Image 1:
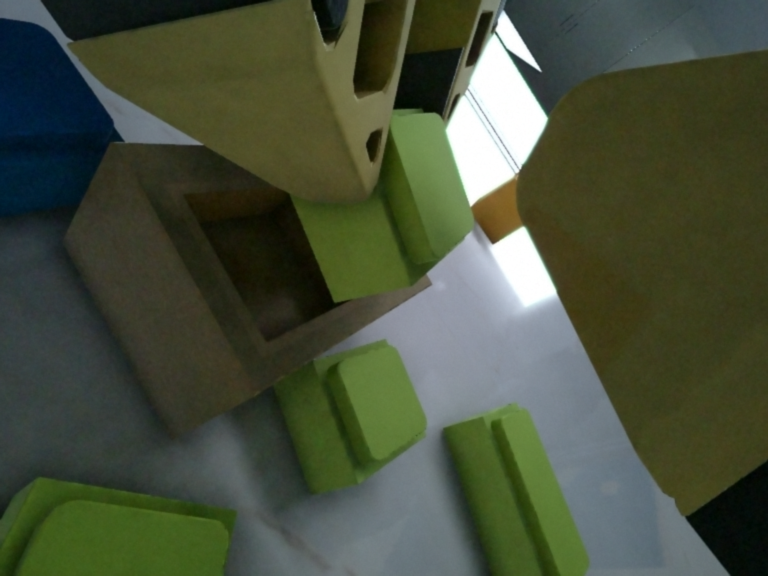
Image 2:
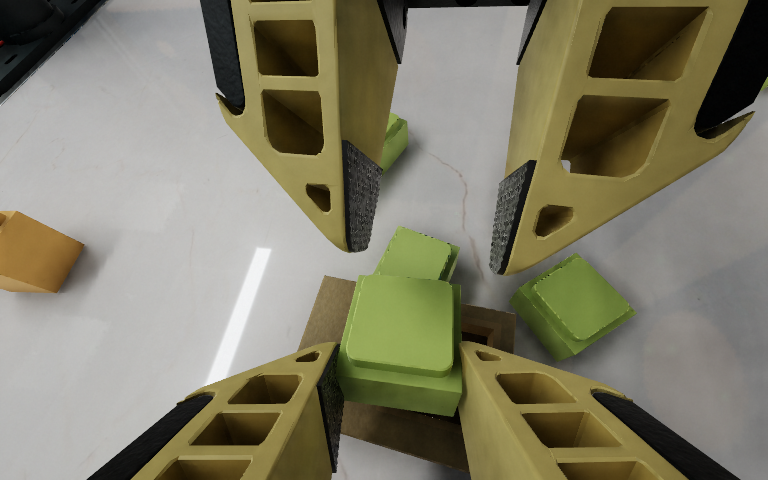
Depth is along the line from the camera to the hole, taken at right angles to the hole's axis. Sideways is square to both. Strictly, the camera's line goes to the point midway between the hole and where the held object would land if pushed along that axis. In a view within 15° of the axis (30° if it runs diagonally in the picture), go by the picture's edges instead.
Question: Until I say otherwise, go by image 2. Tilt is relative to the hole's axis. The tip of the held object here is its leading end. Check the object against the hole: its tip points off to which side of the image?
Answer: Left
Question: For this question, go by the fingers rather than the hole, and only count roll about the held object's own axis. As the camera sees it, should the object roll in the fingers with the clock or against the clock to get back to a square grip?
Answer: against the clock
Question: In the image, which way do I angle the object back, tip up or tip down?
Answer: Tip up
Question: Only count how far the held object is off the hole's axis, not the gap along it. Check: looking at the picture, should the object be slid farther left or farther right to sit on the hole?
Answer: Farther right
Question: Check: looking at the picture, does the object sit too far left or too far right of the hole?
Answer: Too far left
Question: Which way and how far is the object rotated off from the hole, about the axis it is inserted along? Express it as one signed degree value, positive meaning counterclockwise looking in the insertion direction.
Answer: +7°
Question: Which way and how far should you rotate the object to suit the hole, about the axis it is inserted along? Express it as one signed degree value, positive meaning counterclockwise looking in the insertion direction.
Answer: -7°
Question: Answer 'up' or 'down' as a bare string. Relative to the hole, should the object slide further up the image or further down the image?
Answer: down
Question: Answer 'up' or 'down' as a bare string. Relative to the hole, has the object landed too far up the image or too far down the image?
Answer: up
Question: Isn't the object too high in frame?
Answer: Yes
